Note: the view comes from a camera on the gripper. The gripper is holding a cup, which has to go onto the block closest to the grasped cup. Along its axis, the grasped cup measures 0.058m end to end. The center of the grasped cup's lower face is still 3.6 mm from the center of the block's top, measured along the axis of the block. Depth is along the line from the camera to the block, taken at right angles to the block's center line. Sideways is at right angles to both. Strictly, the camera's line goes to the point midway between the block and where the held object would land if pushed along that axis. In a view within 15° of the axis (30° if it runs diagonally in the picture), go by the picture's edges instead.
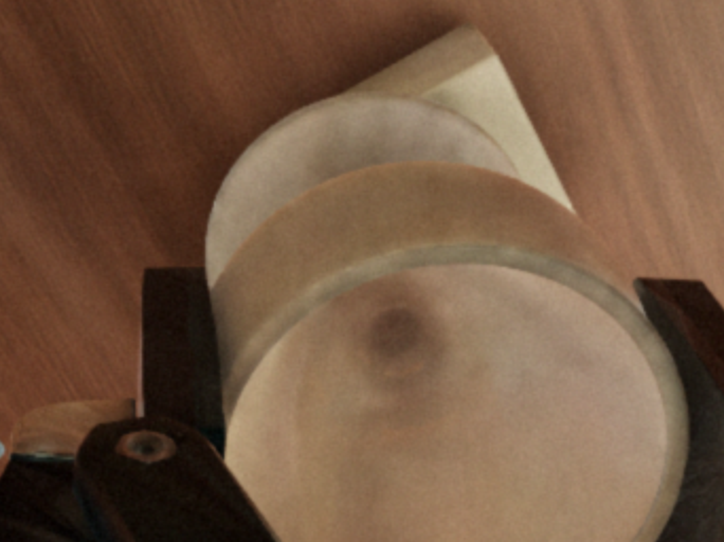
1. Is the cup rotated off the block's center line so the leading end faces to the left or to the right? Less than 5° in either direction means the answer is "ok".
ok
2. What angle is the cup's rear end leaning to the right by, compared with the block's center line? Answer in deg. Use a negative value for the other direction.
-1
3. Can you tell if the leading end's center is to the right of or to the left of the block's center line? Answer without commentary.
left
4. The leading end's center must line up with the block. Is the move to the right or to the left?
right
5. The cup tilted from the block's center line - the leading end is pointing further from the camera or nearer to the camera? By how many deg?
further, 4°
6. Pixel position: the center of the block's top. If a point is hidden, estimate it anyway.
(440, 201)
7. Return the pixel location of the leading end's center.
(365, 243)
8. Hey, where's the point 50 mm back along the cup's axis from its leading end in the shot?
(431, 430)
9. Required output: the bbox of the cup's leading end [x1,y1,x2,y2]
[205, 88, 527, 385]
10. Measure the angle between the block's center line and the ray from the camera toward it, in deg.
27°
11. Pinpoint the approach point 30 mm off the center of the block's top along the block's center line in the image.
(498, 306)
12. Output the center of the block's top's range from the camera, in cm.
20.6 cm
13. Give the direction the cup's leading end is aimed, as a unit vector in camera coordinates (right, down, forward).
[0.04, -0.45, 0.89]
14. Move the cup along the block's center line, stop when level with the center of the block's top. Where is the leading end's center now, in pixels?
(360, 232)
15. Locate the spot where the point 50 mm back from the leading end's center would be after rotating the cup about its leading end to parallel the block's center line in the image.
(451, 451)
